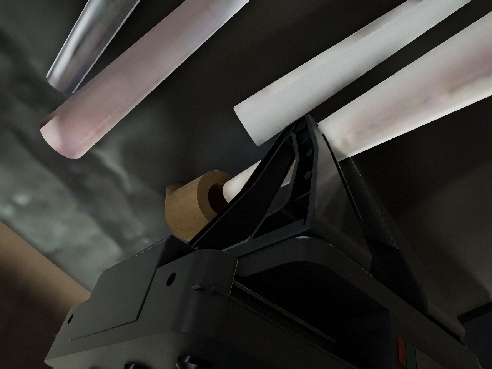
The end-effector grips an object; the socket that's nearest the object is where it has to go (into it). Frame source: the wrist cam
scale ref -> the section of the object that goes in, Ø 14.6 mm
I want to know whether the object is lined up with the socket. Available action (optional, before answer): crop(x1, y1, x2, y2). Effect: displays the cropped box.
crop(180, 140, 280, 240)
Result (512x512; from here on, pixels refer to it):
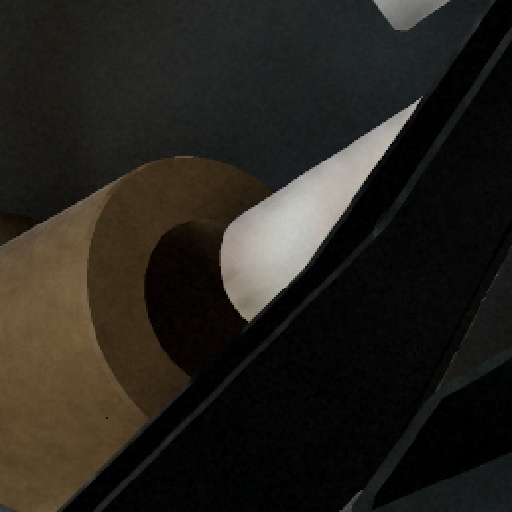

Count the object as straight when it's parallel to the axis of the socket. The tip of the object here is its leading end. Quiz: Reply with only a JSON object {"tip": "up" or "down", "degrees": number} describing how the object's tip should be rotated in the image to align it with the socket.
{"tip": "up", "degrees": 3}

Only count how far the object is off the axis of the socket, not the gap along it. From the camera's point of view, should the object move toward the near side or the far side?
Toward the near side.

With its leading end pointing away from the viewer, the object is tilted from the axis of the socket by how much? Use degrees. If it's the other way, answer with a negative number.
-3

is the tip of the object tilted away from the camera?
no
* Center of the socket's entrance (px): (218, 303)
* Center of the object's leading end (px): (269, 276)
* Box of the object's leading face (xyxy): [214, 213, 322, 341]
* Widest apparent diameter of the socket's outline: 177 px
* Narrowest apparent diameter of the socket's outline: 137 px
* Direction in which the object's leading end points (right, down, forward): [-0.64, 0.35, 0.69]
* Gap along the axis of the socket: 2.5 mm
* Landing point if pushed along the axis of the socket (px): (254, 283)
